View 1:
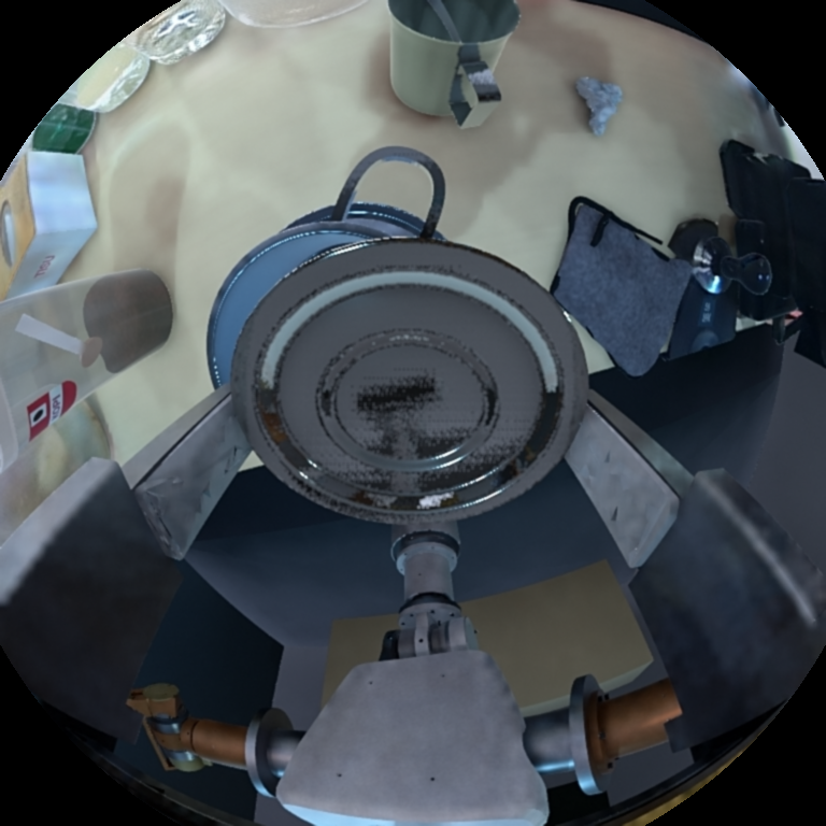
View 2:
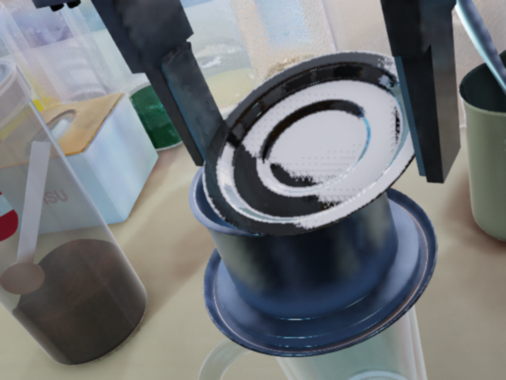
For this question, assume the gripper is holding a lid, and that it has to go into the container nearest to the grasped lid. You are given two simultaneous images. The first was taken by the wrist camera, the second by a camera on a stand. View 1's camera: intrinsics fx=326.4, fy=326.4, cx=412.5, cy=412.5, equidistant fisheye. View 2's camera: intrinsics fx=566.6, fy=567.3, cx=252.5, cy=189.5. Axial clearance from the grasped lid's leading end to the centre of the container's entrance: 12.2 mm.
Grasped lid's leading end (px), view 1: (408, 407)
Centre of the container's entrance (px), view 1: (326, 366)
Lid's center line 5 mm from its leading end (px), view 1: (408, 423)
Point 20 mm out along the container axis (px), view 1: (304, 401)
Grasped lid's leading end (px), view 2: (315, 149)
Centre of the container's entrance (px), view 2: (280, 165)
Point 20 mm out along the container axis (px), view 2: (263, 118)
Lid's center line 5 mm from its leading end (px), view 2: (309, 138)
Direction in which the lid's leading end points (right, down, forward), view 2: [0.44, 0.59, 0.67]
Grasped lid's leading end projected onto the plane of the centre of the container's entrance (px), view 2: (325, 179)
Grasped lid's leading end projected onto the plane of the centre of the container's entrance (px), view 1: (408, 386)

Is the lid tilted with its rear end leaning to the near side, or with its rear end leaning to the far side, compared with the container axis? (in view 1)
Far side

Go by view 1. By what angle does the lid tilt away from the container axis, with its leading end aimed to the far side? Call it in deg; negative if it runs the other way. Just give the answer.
-13

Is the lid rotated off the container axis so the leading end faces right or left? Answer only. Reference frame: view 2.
Right

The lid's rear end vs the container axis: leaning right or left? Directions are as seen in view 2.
Left
